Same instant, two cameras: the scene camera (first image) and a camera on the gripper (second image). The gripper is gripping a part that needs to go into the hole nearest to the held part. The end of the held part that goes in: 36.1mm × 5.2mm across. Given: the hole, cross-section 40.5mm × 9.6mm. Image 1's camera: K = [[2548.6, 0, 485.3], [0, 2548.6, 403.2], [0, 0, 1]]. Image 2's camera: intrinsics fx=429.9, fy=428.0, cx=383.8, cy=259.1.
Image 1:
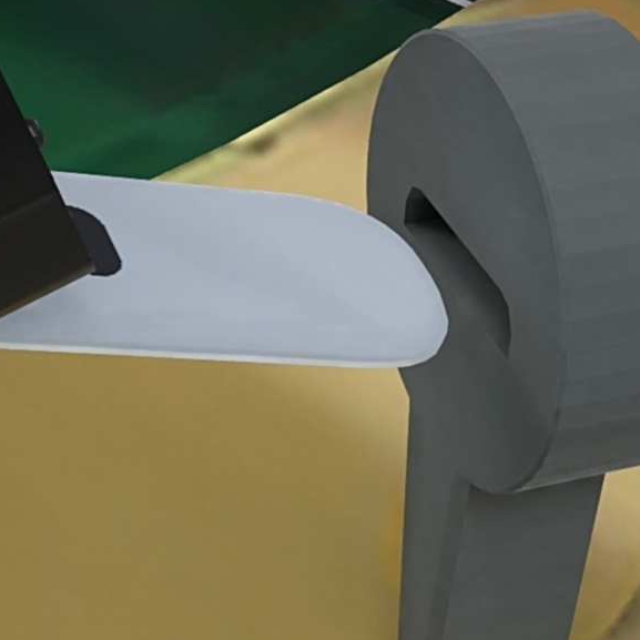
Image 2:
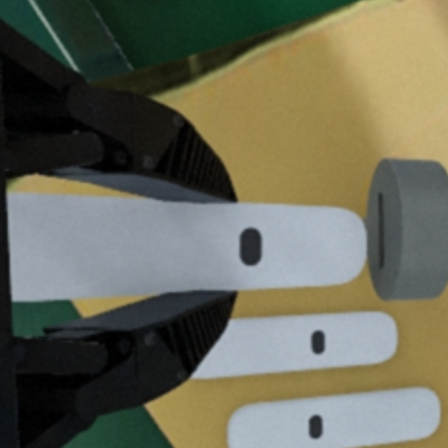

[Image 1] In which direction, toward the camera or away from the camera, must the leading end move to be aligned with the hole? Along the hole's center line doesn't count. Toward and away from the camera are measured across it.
away
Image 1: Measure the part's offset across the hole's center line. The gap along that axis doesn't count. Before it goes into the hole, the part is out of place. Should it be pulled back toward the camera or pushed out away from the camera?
Pushed out
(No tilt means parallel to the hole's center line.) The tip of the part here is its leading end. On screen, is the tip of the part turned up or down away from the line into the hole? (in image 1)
down
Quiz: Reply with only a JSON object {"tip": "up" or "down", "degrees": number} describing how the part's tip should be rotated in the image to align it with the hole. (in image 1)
{"tip": "up", "degrees": 12}
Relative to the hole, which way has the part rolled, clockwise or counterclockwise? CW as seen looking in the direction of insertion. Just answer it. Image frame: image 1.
clockwise
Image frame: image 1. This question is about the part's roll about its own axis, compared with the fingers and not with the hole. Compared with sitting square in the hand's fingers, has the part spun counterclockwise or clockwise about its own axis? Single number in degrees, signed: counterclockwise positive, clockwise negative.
-1
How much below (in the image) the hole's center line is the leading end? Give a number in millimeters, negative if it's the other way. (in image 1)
2.3
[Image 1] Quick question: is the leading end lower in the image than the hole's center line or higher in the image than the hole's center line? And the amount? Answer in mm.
lower, 2.3 mm
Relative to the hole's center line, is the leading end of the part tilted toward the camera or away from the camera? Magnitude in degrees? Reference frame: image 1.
away, 10°
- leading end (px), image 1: (430, 283)
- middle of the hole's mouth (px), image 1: (456, 264)
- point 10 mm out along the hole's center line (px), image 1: (399, 273)
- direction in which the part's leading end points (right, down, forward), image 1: [0.84, 0.04, 0.54]
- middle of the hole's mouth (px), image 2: (381, 230)
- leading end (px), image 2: (366, 246)
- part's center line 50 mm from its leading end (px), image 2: (269, 246)
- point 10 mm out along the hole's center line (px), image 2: (362, 230)
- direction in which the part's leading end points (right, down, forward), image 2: [0.86, -0.02, 0.51]
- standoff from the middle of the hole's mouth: 8.8 mm
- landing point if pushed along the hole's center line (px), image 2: (383, 246)
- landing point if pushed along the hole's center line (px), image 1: (481, 274)
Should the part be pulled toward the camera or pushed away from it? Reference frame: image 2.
pushed
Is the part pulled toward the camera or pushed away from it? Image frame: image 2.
pulled
